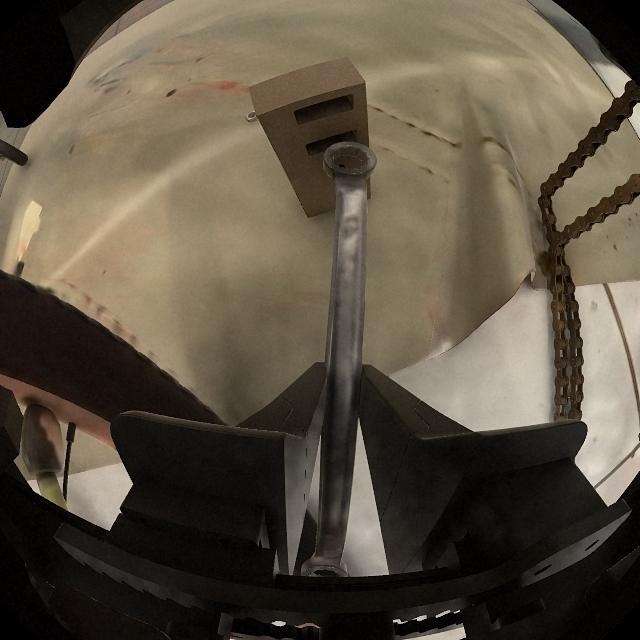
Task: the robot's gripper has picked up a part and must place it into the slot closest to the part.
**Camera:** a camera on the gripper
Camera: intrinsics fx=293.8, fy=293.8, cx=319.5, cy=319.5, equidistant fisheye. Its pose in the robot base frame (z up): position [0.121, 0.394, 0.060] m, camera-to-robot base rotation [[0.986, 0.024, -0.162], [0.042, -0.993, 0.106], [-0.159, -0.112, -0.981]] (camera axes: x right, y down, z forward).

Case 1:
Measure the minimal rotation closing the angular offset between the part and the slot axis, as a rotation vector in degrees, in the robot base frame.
[-2, -1, 20]

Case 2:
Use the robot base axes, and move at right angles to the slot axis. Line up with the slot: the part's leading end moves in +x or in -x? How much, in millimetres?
-x, 6.5 mm

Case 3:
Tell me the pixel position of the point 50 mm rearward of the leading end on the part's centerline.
[346, 242]

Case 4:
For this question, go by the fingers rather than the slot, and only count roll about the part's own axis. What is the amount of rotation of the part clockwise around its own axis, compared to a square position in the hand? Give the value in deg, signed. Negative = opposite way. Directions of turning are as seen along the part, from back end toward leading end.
-2

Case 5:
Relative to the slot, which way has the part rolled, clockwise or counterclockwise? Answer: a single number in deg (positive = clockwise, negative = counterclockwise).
8

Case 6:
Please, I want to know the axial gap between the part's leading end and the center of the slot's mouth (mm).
5.0 mm

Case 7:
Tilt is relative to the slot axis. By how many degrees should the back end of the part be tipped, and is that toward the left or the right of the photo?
20°, toward the right.

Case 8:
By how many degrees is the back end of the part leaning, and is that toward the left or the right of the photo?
20°, toward the left.

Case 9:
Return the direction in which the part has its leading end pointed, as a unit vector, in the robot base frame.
[0.02, 1.00, 0.03]

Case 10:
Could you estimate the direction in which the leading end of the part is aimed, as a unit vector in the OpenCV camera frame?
[0.06, -1.00, 0.07]

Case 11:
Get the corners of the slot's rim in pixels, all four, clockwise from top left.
[304, 144], [356, 129], [358, 141], [309, 156]

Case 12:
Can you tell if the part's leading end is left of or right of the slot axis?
Right

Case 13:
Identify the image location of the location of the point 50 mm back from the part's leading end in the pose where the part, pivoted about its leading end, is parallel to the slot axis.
[388, 235]

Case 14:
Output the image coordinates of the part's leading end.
[349, 145]
